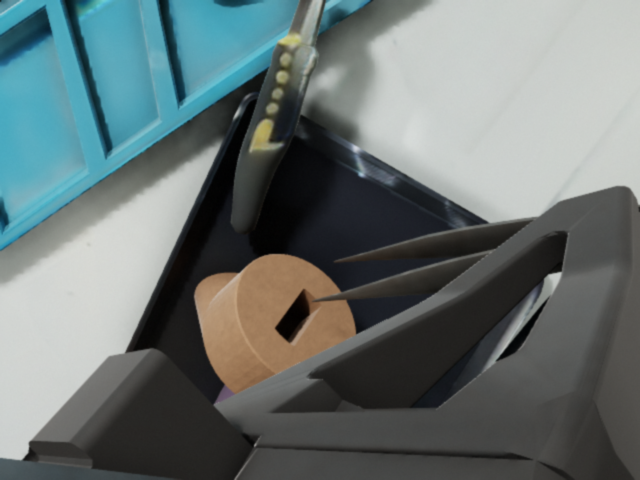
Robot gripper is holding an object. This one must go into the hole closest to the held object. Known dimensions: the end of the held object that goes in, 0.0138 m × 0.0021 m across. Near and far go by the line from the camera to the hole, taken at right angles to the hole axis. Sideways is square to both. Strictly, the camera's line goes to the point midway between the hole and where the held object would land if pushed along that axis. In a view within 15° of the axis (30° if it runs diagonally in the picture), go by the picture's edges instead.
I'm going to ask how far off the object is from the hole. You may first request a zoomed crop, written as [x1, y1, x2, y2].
[230, 130, 510, 410]
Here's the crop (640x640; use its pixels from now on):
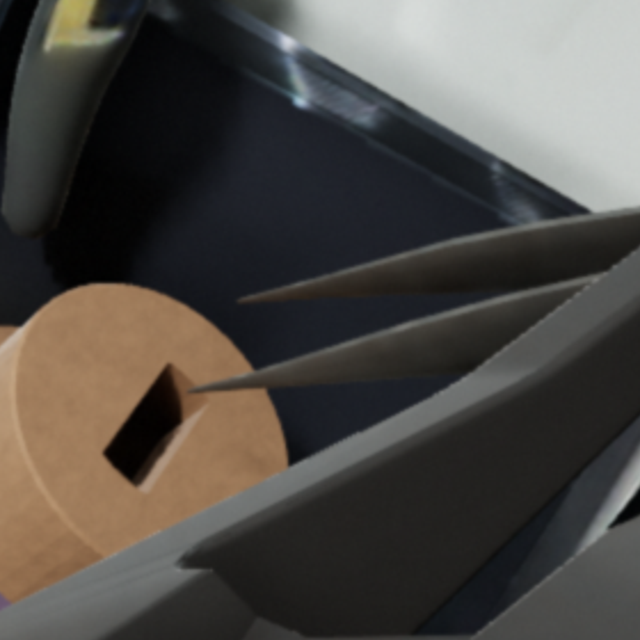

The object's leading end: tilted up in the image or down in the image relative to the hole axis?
up

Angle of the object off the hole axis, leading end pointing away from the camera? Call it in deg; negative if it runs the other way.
14.5

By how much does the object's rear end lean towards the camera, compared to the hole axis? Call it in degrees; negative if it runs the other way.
14.5

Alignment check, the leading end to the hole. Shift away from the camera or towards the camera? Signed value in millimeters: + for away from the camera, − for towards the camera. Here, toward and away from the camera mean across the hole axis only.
-4

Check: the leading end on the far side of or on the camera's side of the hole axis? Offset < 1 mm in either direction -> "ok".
far side

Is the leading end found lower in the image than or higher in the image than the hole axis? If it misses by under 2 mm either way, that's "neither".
higher

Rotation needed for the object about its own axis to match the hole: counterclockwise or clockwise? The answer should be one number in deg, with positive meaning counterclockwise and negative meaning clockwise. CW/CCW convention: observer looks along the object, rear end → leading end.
-12.0

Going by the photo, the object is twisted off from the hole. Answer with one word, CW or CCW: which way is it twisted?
CCW
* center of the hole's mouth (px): (157, 426)
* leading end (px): (213, 345)
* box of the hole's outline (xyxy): [100, 360, 211, 496]
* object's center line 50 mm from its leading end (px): (513, 296)
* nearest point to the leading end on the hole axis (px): (211, 384)
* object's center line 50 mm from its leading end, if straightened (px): (497, 117)
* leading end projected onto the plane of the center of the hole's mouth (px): (160, 388)
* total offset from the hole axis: 6 mm
